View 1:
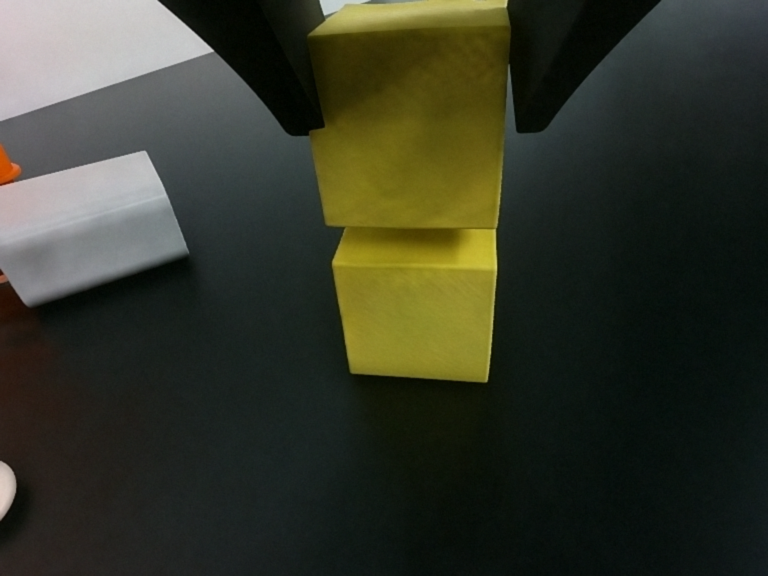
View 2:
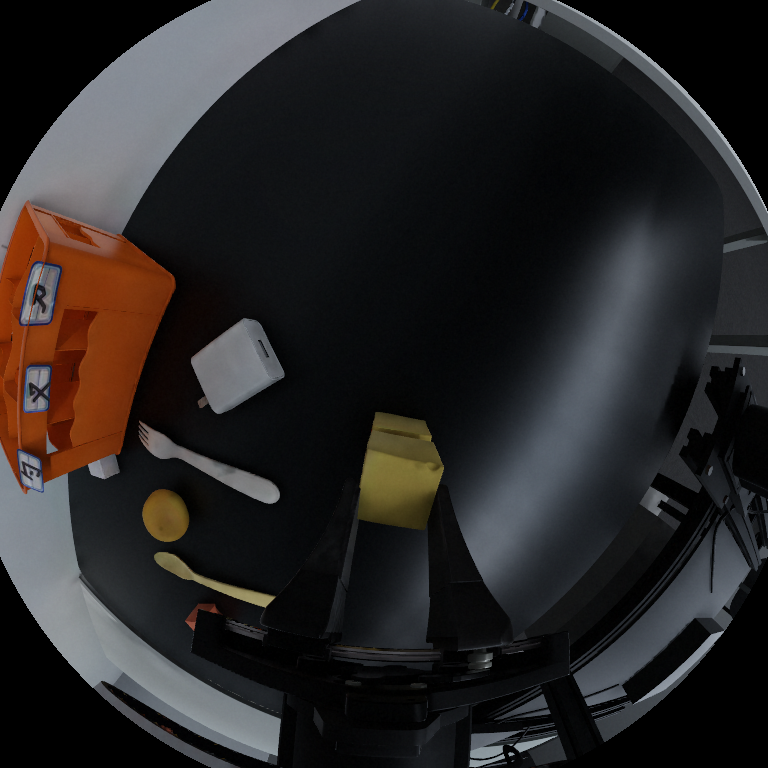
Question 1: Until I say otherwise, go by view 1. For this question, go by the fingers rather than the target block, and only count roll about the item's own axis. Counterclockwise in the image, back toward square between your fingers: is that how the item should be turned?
Yes
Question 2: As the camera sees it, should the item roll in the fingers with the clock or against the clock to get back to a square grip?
against the clock
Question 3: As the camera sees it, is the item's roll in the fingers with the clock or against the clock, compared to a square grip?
with the clock
